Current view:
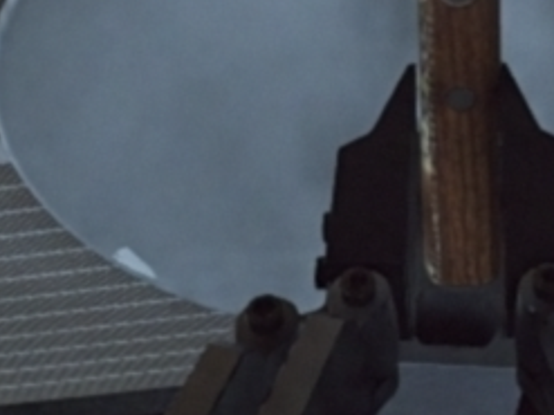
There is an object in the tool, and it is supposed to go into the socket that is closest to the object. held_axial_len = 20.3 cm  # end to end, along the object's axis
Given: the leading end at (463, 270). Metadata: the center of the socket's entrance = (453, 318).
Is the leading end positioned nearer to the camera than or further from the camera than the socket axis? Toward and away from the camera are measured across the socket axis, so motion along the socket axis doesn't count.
Nearer
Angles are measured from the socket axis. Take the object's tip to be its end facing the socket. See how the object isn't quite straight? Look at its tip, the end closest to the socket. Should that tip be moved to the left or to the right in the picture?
Left
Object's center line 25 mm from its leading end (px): (462, 203)
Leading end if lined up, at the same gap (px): (464, 259)
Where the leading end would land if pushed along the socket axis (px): (453, 329)
